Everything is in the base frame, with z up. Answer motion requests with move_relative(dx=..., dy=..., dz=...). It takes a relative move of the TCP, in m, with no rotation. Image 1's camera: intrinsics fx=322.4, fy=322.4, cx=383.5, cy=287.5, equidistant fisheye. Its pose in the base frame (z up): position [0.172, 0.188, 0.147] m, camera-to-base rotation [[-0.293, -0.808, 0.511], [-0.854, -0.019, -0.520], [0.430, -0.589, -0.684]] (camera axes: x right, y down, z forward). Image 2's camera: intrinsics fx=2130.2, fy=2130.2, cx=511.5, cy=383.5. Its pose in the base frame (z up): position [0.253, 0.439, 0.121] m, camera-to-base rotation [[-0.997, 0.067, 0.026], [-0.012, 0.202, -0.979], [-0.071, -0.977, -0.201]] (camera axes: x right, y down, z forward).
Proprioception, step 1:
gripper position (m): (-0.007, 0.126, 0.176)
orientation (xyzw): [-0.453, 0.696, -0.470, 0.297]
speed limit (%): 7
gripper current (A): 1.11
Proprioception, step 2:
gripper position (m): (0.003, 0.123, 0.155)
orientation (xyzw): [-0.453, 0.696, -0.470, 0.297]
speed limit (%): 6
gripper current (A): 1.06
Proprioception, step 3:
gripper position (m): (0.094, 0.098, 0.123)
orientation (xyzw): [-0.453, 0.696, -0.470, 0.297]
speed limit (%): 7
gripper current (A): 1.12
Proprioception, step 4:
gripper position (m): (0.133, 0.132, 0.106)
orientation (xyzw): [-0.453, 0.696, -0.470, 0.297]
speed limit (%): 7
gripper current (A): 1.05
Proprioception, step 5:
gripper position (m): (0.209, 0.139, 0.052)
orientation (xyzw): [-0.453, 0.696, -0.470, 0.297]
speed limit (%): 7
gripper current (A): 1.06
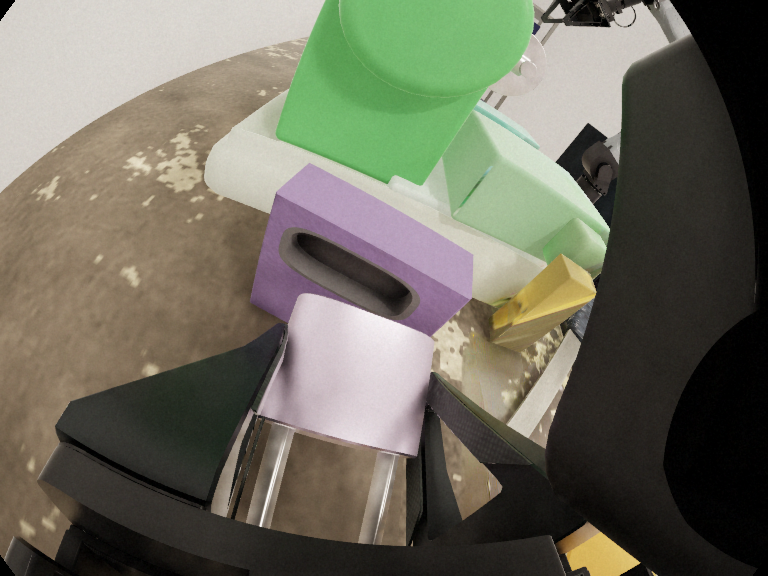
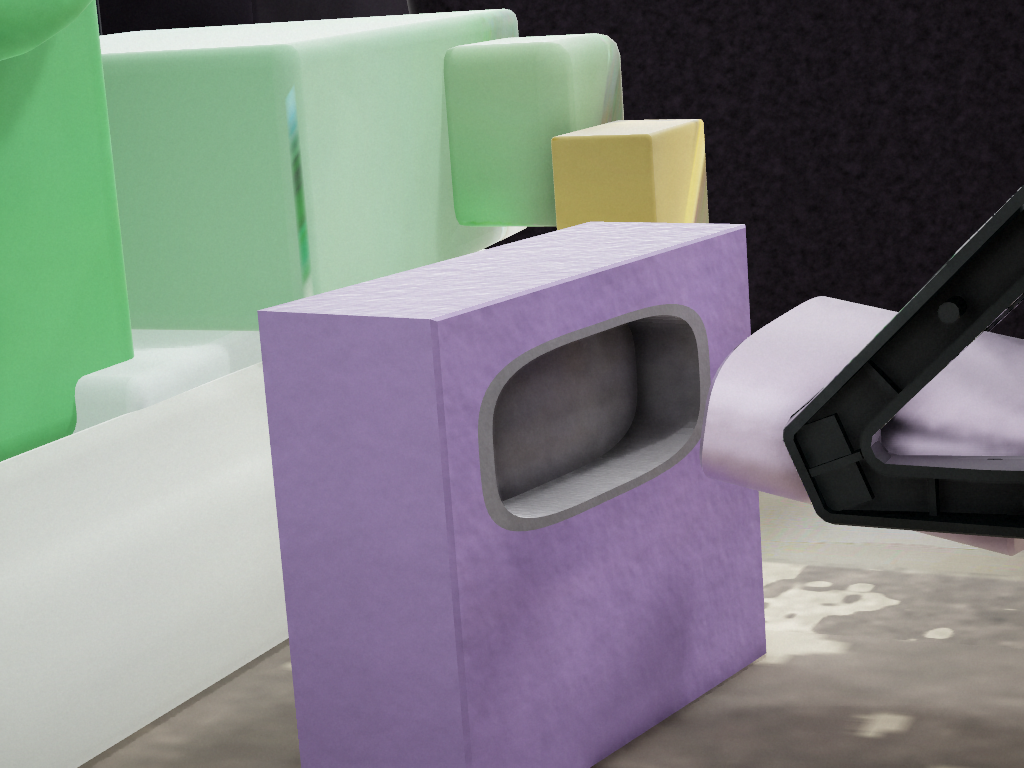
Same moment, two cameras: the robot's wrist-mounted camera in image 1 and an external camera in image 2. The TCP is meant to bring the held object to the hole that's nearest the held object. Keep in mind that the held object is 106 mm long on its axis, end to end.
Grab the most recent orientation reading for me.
[-0.453, 0.696, -0.470, 0.297]

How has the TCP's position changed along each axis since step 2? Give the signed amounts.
(0.206, 0.016, -0.103)

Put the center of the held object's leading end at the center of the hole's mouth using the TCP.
move_relative(dx=0.023, dy=0.001, dz=-0.003)

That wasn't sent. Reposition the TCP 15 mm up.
move_relative(dx=0.000, dy=0.000, dz=0.015)
